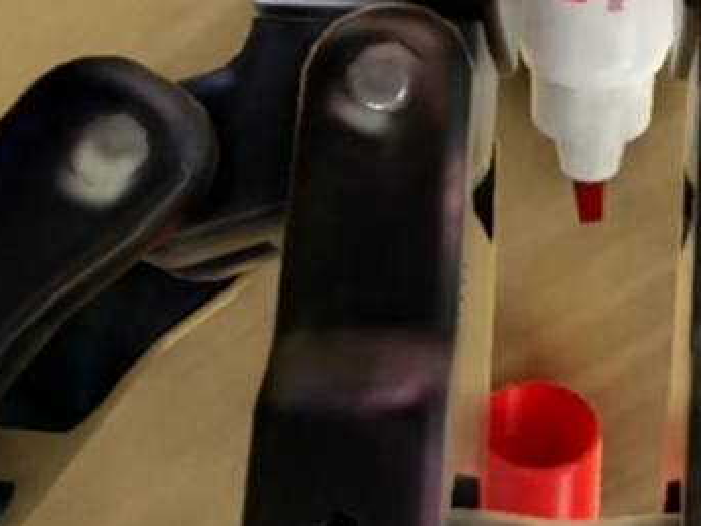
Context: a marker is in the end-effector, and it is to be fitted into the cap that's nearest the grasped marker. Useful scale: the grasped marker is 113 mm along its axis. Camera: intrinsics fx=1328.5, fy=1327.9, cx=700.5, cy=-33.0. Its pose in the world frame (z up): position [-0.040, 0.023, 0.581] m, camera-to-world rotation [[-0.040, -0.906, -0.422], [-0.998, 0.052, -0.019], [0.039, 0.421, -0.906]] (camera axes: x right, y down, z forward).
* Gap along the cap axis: 30.3 mm
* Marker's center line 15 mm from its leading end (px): (593, 102)
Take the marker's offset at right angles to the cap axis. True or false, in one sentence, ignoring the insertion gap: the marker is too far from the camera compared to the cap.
True, it is too far from the camera.
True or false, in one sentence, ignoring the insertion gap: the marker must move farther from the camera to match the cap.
False, it must not move farther from the camera.
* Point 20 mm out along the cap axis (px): (551, 293)
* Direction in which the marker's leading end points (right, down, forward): [-0.07, 0.90, 0.43]
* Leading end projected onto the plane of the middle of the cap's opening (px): (565, 420)
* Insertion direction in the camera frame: [-0.13, 0.90, 0.41]
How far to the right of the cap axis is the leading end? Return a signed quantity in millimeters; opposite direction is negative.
3.3
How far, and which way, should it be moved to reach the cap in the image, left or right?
3.3 mm left
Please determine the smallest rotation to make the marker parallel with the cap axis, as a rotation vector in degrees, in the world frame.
[0, 1, -4]
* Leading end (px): (589, 216)
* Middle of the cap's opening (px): (537, 425)
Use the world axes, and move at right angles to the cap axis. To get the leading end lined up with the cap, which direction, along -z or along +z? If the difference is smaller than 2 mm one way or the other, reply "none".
none
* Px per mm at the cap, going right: 8.3
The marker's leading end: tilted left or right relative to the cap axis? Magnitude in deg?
Right, 3.6 degrees
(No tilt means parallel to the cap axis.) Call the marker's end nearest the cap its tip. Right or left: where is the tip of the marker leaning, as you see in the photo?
right
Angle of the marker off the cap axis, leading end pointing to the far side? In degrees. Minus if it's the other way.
1.0
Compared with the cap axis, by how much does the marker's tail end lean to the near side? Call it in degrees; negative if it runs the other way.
1.0
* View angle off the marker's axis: 53.5 degrees
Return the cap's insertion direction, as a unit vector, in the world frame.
[-0.99, 0.17, 0.00]
